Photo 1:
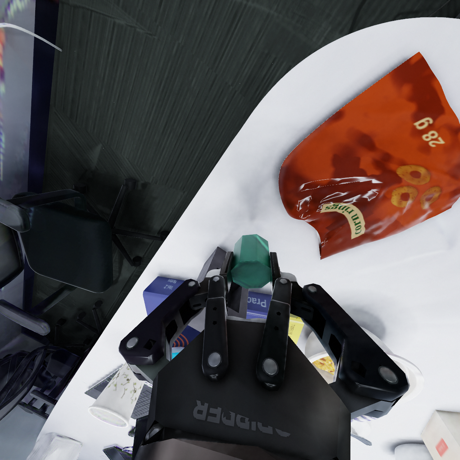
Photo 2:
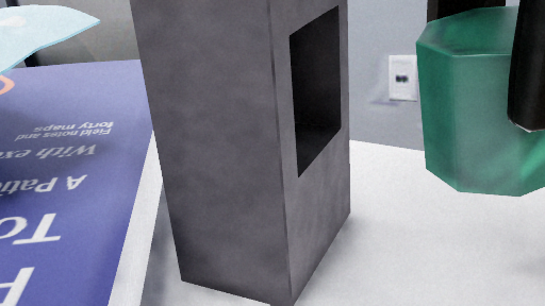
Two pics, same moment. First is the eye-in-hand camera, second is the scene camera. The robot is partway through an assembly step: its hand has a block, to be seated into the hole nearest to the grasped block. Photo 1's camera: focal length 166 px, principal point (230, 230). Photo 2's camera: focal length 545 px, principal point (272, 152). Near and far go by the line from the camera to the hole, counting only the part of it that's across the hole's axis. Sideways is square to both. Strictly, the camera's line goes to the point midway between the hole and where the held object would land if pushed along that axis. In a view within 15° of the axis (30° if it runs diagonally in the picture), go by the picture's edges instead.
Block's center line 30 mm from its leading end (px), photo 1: (258, 254)
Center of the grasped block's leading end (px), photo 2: (426, 97)
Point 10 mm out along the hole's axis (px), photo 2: (349, 90)
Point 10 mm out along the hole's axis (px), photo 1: (231, 283)
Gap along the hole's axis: 32 mm
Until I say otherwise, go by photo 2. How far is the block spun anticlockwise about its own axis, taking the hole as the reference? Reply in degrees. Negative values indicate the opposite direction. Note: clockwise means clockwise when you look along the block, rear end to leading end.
6
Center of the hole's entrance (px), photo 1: (226, 288)
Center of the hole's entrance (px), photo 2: (318, 88)
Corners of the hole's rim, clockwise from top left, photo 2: (288, 35), (338, 4), (341, 127), (297, 179)
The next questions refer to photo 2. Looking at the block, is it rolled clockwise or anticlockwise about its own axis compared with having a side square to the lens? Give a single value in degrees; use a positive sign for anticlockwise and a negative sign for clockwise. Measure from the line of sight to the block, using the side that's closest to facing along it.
26
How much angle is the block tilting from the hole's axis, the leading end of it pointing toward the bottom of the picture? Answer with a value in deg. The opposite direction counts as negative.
5
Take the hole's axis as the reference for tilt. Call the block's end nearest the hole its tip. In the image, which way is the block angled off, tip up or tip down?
Tip down
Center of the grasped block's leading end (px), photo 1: (240, 270)
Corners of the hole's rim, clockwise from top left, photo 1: (216, 267), (242, 283), (238, 313), (207, 294)
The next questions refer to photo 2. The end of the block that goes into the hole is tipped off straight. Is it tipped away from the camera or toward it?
away
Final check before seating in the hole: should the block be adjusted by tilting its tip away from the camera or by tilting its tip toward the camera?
It should be adjusted by tilting its tip 3° toward the camera.
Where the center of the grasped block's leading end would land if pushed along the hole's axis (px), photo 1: (225, 286)
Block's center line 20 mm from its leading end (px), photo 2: (500, 97)
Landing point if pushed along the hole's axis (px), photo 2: (322, 89)
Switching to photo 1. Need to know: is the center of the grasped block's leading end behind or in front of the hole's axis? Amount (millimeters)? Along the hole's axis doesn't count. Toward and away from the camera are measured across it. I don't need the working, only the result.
0 mm
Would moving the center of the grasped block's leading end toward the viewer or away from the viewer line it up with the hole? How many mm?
0 mm
